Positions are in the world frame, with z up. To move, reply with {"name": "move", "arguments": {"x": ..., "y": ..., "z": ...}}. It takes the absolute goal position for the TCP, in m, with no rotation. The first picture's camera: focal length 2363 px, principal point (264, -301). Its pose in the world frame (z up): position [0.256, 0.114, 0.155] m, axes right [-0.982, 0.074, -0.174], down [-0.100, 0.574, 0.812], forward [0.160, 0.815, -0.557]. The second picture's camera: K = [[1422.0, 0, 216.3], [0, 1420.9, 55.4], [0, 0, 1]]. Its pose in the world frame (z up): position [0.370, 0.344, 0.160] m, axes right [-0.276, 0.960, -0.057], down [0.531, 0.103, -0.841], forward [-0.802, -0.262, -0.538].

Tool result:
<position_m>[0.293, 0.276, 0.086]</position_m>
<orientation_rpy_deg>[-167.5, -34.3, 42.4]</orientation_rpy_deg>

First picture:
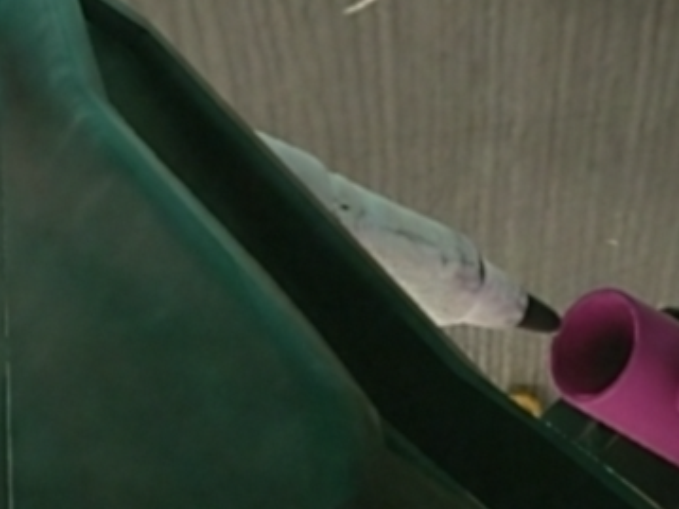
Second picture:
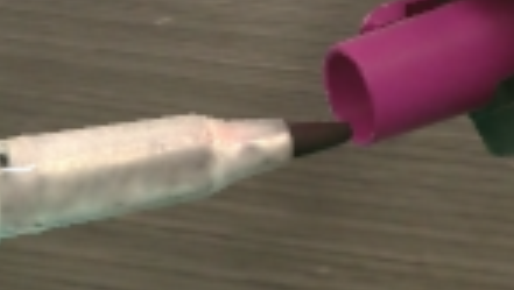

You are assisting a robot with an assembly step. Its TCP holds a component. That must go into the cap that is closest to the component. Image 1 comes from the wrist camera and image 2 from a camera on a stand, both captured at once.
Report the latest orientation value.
[-167.5, -34.3, 42.4]

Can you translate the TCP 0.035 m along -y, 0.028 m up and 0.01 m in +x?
{"name": "move", "arguments": {"x": 0.303, "y": 0.241, "z": 0.114}}

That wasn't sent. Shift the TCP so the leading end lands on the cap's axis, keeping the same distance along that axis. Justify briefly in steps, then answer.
Now at [0.293, 0.276, 0.086]
Move by [-0.002, -0.002, 0.002]
x: 0.293 - 0.002 = 0.291
y: 0.276 - 0.002 = 0.274
z: 0.086 + 0.002 = 0.088
Answer: {"name": "move", "arguments": {"x": 0.291, "y": 0.274, "z": 0.088}}
